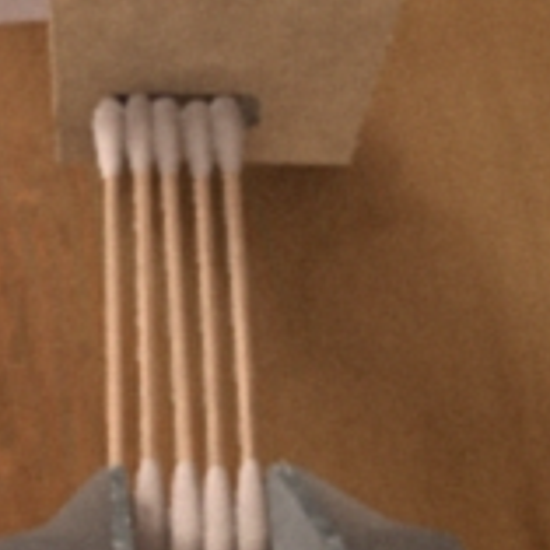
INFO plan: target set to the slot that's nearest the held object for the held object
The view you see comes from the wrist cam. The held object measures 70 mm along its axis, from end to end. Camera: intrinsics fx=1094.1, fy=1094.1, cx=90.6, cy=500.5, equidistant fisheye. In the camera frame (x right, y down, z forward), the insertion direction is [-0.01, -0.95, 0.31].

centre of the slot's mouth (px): (183, 113)
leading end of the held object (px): (168, 98)
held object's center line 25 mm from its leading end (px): (176, 245)
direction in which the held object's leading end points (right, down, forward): [-0.01, -0.96, 0.30]
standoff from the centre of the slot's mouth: 1.0 mm
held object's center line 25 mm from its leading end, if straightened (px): (178, 243)
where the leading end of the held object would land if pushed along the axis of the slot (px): (168, 93)

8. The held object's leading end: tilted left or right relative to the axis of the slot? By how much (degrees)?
1° right

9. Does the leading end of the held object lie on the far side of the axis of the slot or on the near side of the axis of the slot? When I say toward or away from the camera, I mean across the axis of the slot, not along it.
near side
